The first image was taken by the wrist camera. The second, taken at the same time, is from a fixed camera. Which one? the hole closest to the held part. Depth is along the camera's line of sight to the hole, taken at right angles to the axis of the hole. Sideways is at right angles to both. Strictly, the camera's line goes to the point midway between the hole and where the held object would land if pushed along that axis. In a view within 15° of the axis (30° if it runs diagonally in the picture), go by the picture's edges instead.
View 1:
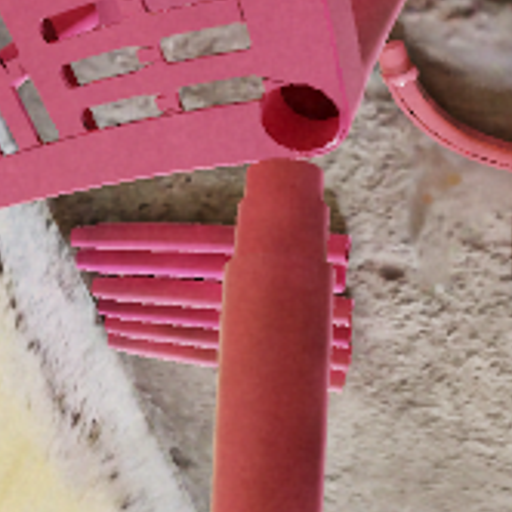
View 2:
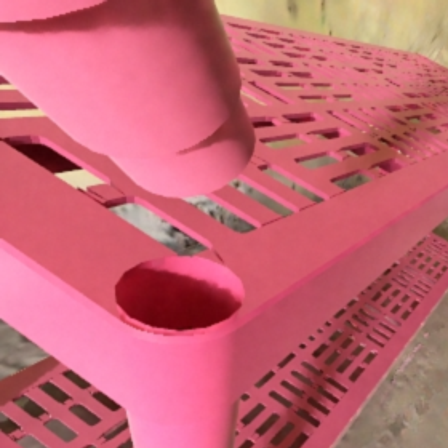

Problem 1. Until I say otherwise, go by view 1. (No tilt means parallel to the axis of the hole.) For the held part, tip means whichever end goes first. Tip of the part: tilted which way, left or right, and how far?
20.2° to the left

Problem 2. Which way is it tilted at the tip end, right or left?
left

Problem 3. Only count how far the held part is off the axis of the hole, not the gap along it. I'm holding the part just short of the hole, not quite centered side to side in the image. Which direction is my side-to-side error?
Rightward.

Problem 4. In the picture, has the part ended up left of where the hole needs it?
No

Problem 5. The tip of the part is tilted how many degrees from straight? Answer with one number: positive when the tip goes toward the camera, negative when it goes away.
+29.7°

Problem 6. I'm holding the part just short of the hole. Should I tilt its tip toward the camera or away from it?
Away from the camera.
